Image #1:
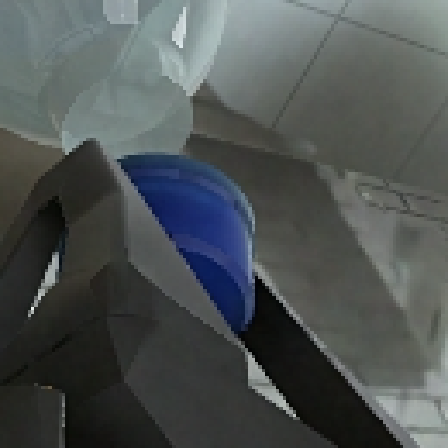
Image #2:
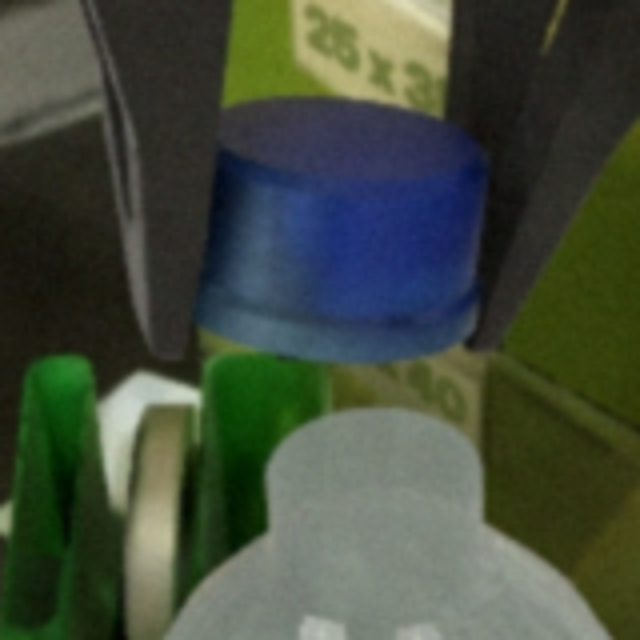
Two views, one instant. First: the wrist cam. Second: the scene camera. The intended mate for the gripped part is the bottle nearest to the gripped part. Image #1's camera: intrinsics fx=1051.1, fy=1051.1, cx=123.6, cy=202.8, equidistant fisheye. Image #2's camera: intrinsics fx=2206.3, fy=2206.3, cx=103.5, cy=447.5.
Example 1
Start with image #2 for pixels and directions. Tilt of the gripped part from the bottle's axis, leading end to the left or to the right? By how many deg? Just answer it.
left, 9°
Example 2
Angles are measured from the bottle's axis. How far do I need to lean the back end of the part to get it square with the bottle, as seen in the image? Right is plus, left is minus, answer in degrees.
-9°
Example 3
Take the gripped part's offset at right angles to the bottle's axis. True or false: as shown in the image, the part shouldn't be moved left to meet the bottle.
True
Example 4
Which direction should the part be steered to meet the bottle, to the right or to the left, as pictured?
It should be steered to the right.
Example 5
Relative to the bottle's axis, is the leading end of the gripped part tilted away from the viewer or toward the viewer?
toward
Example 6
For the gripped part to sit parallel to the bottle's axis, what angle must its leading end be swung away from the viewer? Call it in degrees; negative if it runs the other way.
13
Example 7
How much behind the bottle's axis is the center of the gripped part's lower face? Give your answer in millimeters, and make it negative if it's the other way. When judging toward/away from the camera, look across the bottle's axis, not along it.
3.5
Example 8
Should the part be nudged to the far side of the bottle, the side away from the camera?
No
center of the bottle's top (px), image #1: [128, 127]
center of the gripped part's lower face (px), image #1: [155, 230]
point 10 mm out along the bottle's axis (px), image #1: [140, 160]
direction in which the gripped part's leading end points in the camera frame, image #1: [0.04, -0.65, 0.76]
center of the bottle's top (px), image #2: [373, 472]
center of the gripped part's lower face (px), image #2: [323, 301]
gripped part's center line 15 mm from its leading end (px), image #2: [337, 178]
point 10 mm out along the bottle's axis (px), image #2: [370, 406]
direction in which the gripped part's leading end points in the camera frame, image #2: [-0.06, 0.90, 0.44]
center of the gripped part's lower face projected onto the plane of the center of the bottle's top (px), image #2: [332, 455]
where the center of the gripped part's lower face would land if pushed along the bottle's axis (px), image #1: [126, 152]
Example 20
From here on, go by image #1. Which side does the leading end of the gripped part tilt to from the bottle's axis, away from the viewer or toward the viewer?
away
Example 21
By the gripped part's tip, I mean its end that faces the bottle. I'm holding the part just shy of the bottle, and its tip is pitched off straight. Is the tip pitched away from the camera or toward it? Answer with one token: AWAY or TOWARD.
AWAY
